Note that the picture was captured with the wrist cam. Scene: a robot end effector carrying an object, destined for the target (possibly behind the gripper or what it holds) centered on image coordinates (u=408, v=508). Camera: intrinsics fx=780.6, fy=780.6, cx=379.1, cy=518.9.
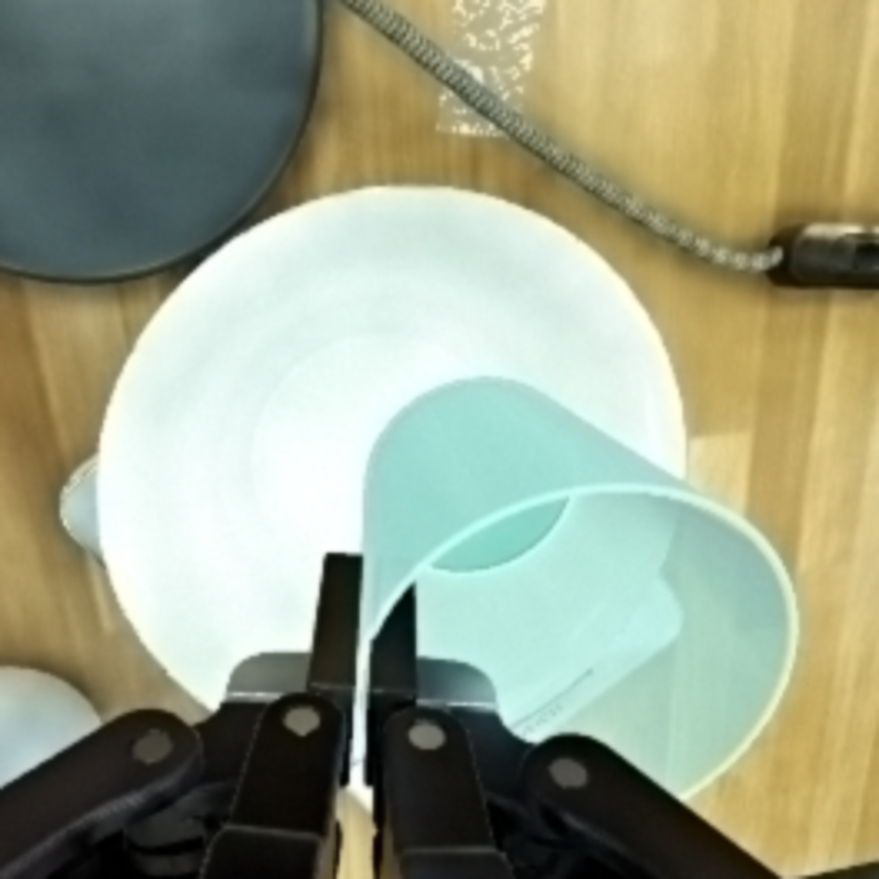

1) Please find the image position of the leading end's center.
(472,480)

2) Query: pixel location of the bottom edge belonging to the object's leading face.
(464,573)

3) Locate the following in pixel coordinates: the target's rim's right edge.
(674,492)

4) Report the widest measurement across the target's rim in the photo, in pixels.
582

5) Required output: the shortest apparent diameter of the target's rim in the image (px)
537

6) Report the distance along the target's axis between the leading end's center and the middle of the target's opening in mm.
4.5 mm

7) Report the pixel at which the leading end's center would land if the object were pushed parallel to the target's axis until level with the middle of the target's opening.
(467,475)

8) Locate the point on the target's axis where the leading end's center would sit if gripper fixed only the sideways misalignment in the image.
(412,514)

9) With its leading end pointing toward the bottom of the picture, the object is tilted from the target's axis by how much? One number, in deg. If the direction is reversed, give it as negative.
-8

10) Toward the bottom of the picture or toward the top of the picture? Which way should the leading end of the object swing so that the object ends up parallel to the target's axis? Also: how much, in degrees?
8° down

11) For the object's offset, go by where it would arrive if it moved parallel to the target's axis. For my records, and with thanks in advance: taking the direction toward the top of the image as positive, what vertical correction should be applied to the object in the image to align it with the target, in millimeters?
-8.4 mm

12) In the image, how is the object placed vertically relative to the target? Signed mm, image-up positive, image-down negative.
+8.4 mm

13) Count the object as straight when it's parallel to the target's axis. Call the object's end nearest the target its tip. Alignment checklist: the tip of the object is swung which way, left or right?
right

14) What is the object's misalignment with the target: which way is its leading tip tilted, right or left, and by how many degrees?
Right, 3 degrees

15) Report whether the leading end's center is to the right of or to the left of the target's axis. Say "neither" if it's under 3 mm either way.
right

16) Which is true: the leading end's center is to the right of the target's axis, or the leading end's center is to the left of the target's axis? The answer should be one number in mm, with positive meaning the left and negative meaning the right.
-15.8

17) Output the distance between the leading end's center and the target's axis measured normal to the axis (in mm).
17.9
